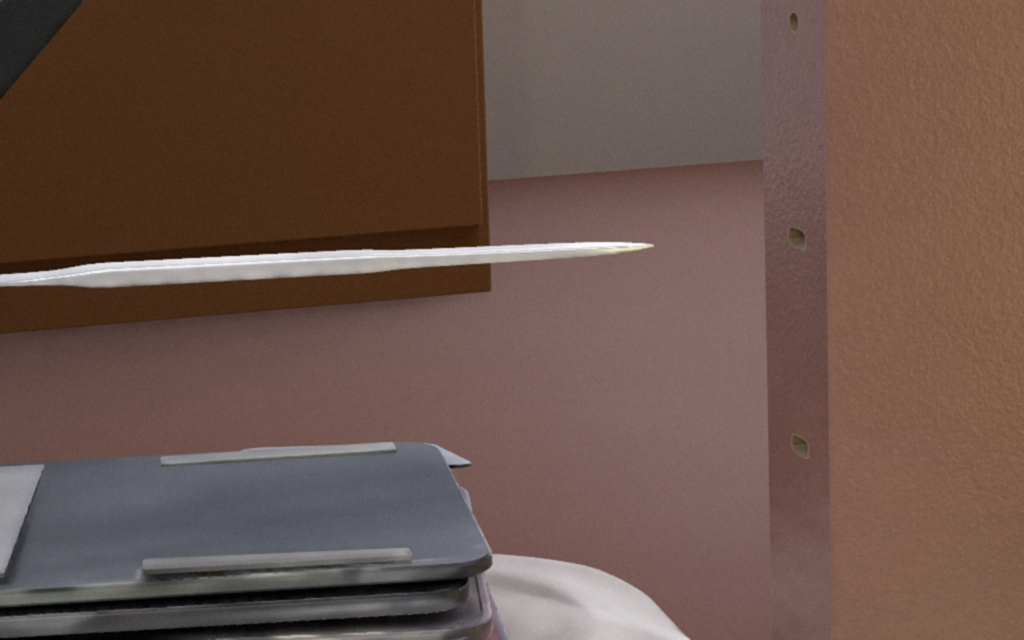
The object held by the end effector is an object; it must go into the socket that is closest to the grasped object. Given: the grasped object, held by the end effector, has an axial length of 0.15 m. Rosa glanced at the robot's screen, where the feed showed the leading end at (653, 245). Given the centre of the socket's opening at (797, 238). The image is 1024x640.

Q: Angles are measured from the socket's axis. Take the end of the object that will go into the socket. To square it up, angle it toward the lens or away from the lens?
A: Toward the lens

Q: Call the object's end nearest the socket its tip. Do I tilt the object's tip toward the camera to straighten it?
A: Yes.

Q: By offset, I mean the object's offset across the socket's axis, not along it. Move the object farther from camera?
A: No

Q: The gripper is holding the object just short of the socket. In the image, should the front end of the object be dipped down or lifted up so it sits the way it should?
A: up

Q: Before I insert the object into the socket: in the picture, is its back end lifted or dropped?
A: Lifted
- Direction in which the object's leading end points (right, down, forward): [0.93, -0.06, 0.36]
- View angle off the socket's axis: 64.9°
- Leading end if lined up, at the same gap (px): (659, 254)
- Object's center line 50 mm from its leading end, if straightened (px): (376, 277)
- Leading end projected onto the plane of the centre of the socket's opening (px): (790, 230)
